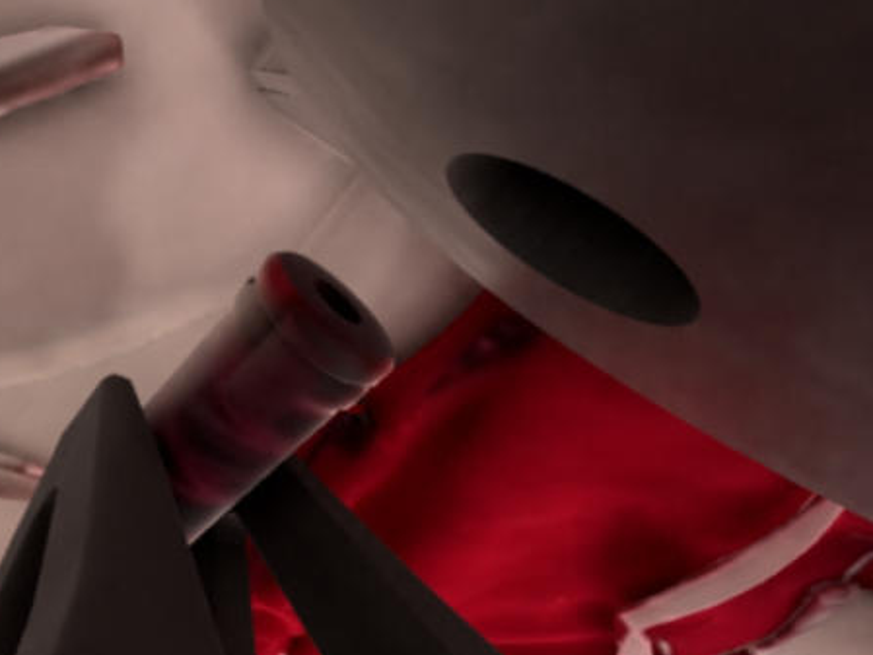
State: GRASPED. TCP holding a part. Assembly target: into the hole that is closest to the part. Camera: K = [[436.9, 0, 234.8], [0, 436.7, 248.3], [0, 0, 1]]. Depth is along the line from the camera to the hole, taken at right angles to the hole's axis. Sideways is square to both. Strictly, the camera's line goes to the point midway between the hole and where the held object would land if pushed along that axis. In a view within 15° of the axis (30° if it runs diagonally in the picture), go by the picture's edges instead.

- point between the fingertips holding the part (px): (158, 416)
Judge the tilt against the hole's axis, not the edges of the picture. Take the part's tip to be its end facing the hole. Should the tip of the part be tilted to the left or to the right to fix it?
The tip should be tilted to the left.
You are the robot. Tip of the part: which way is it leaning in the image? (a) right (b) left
a
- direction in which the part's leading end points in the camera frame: [0.60, -0.73, -0.33]
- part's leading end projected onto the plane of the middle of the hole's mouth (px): (444, 188)
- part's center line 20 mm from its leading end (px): (228, 411)
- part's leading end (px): (336, 300)
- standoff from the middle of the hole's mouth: 16 mm
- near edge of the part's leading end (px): (311, 312)
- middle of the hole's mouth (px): (549, 238)
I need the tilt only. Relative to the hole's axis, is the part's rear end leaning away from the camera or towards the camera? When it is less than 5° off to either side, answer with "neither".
away
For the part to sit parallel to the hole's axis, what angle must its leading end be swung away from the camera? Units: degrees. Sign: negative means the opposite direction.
14
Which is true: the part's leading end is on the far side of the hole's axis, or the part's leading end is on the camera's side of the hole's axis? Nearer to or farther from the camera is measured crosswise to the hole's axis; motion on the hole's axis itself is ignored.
far side
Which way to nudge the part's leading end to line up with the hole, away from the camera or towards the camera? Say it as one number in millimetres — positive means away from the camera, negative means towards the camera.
-6
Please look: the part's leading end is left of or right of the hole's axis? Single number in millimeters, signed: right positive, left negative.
-10
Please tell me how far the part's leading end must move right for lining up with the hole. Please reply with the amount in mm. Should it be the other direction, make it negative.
10
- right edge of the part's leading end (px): (399, 362)
